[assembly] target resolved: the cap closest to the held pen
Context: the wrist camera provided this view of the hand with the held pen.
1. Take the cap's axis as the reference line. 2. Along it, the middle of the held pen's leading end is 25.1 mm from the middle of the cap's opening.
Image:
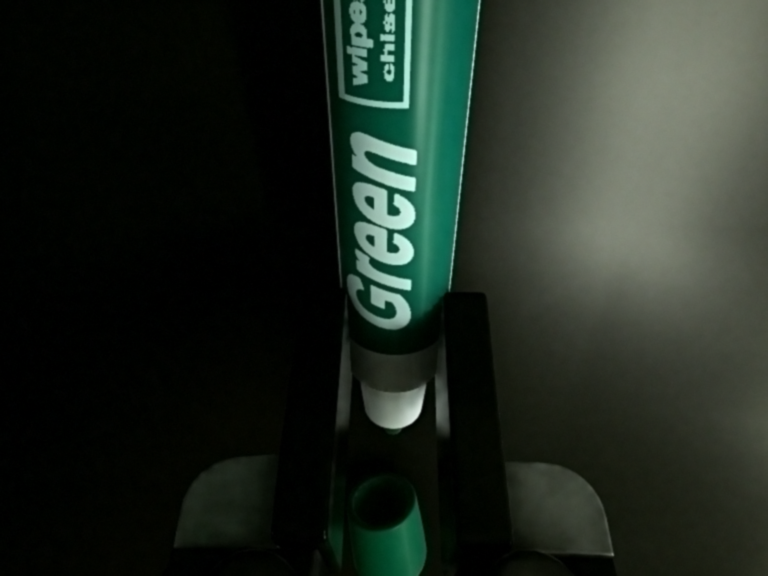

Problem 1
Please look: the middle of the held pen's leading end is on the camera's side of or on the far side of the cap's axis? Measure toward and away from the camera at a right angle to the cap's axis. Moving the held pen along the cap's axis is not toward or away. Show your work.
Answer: Leading end at [392, 428], cap at [380, 500]
Gap along the axis ≈ 25.1 mm
Pushed straight in, it lands at [409, 504]
Its miss has a component of 11.8 px towards the camera
Scale that way ≈ 3.73 px/mm
Offset = 11.8 / 3.73 = 3.2 mm
So: Camera's side
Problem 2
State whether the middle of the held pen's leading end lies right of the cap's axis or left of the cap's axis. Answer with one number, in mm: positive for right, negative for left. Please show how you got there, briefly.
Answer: Leading end at [392, 428], cap at [380, 500]
Gap along the axis ≈ 25.1 mm
Pushed straight in, it lands at [409, 504]
Its miss has a component of 26.5 px right
Scale that way ≈ 4.38 px/mm
Offset = 26.5 / 4.38 = 6.1 mm
So: 6.1
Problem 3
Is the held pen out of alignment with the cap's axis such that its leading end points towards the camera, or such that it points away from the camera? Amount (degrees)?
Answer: Away, 8°
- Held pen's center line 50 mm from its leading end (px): [396, 220]
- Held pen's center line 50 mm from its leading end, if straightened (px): [344, 206]
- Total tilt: 11°
